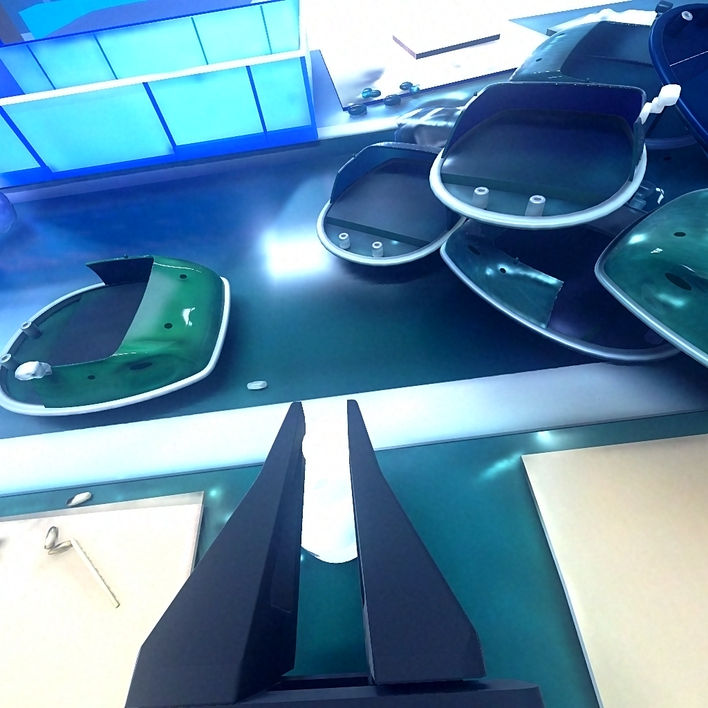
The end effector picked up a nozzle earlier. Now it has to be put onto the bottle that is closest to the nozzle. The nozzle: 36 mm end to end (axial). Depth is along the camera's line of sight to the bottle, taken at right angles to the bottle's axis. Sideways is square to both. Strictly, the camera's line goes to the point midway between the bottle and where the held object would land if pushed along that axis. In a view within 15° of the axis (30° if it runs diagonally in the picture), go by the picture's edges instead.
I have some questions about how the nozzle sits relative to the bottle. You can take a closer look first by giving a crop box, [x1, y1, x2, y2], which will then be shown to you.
[260, 360, 430, 530]
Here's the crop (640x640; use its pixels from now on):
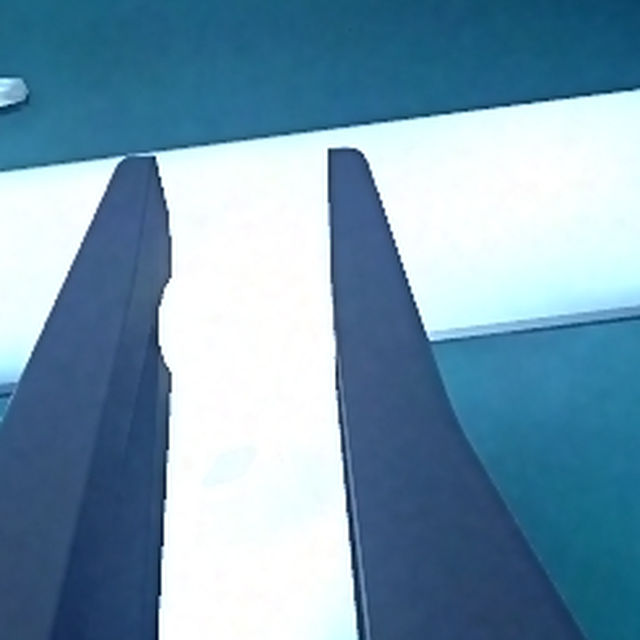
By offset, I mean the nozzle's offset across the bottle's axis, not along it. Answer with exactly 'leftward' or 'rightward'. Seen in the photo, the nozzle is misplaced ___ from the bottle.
rightward
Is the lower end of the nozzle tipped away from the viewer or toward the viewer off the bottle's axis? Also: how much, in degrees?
16° away
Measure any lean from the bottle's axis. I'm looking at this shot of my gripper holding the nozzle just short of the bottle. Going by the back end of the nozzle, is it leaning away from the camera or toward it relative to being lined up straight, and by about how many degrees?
Toward the camera, 16°
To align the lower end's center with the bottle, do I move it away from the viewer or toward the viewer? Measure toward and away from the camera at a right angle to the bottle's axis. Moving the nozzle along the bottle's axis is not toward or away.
Toward
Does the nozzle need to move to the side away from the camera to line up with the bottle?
No
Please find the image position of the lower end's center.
[257, 341]
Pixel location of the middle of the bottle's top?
[216, 439]
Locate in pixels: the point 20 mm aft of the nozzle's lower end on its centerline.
[241, 315]
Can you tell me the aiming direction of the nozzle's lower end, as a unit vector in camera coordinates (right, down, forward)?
[0.01, 0.37, 0.93]
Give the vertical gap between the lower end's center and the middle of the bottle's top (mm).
11.9
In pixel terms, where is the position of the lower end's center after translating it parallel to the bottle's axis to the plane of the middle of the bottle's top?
[274, 383]
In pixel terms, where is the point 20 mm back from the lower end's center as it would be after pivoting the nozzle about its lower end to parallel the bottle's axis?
[223, 256]
